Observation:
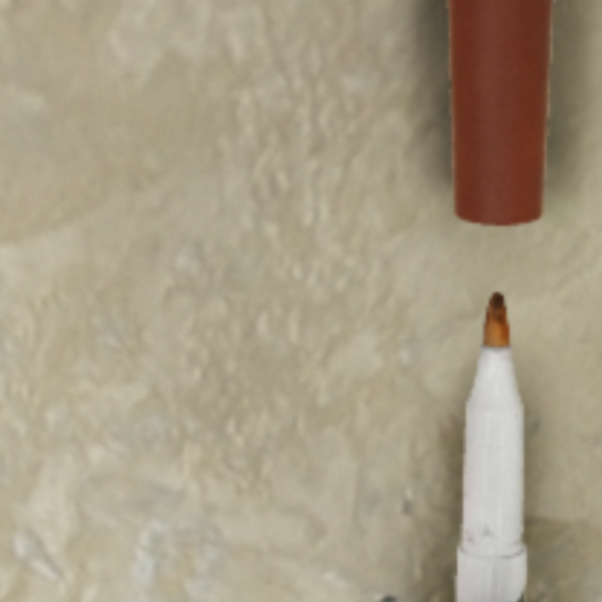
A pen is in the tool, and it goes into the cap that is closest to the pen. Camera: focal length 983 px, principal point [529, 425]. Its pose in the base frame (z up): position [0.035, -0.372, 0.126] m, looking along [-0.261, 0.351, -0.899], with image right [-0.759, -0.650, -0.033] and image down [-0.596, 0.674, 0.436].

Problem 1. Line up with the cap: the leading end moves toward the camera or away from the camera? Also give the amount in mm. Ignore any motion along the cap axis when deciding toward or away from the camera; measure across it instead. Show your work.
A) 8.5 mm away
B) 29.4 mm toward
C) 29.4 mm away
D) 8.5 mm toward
Leading end at [497, 291], cap at [498, 213]
Gap along the axis ≈ 12.9 mm
Pushed straight in, it lands at [498, 195]
Its miss has a component of 17.8 px away from the camera
Scale that way ≈ 2.09 px/mm
Offset = 17.8 / 2.09 = 8.5 mm
Answer: D

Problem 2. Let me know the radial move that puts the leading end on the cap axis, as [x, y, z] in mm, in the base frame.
[-0.6, -0.2, 8.5]

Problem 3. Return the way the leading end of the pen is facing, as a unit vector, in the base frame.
[0.62, -0.76, -0.22]

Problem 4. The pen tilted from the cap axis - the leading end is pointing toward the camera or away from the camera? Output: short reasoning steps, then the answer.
Leading end at [497, 291]
30 mm back along its center line: [492, 503]
If it were straight, that would be at [495, 483]
The difference has a component of 25.9 px toward the camera
At about 3.59 px/mm, that's 25.9 / 3.59 = 7.2 mm
Its rear end leans asin(7.2 / 30) = 14° that way, so its leading end points away from the camera
Answer: away

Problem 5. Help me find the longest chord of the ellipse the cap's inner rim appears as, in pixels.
77 px

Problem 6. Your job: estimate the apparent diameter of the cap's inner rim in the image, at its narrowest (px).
21 px

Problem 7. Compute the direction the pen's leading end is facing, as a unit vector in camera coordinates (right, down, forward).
[0.03, -0.97, -0.23]

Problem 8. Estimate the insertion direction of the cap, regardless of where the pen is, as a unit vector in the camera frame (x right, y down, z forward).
[0.03, -0.89, -0.46]
